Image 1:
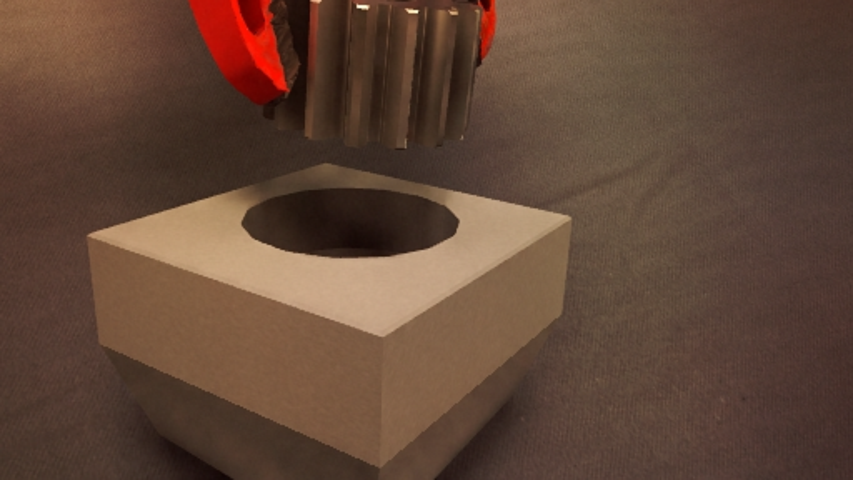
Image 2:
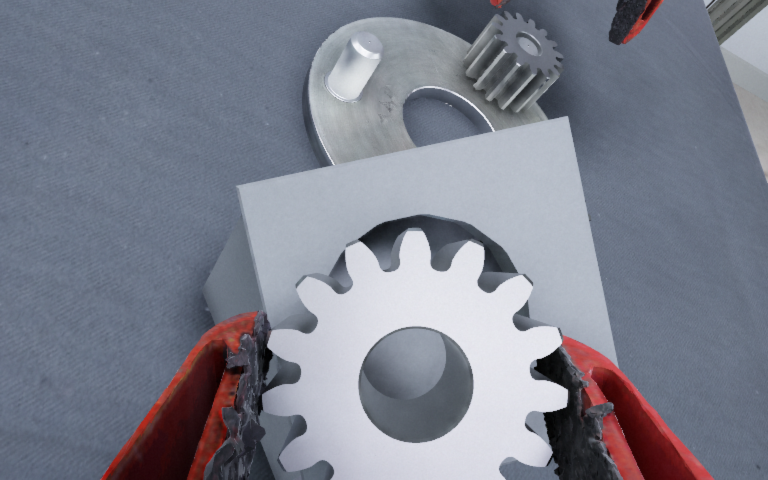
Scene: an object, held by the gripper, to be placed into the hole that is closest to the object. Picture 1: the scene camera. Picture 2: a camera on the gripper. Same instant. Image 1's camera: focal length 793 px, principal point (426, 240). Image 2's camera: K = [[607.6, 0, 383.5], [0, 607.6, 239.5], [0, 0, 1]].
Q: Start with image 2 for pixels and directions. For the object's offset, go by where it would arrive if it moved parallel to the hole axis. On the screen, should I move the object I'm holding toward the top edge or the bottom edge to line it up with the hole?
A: top

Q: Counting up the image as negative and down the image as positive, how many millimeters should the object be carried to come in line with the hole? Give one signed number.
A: -2.8 mm

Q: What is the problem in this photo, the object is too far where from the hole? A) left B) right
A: A

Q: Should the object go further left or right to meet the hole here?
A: right

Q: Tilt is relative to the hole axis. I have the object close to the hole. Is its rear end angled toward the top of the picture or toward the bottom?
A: Top
